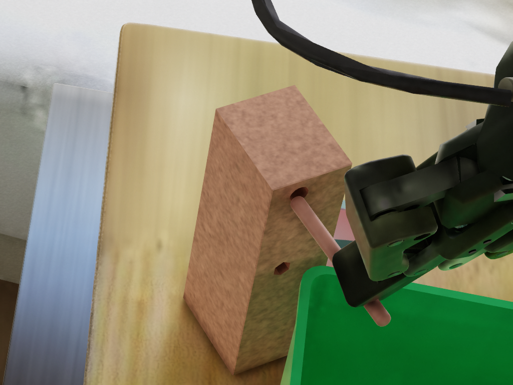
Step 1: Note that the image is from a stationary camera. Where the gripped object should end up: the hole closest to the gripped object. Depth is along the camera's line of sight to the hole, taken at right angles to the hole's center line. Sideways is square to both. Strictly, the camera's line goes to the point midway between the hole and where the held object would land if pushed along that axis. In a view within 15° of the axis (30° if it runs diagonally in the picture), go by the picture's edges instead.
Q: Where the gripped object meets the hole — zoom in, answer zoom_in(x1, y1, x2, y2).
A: zoom_in(250, 160, 350, 260)
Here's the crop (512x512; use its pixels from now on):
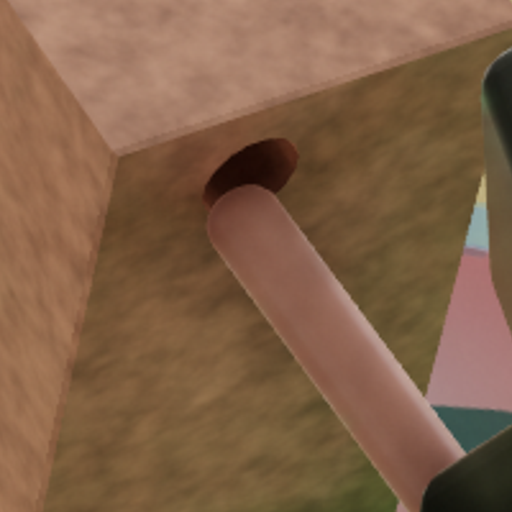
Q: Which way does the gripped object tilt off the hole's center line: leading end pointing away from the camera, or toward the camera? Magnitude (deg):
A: toward, 0.6 deg
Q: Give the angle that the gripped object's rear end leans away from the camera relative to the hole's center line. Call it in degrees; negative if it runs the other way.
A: 0.6
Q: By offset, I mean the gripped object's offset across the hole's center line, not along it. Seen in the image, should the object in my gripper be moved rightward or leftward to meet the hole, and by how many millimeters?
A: Rightward, 2.3 mm
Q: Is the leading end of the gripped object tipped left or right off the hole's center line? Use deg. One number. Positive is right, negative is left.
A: -1.1
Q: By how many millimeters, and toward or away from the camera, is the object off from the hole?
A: 1.1 mm toward the camera.
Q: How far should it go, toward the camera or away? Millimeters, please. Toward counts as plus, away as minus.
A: -1.1 mm
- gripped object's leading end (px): [230, 202]
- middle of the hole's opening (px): [250, 177]
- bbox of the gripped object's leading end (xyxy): [198, 175, 263, 230]
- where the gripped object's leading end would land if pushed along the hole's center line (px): [221, 188]
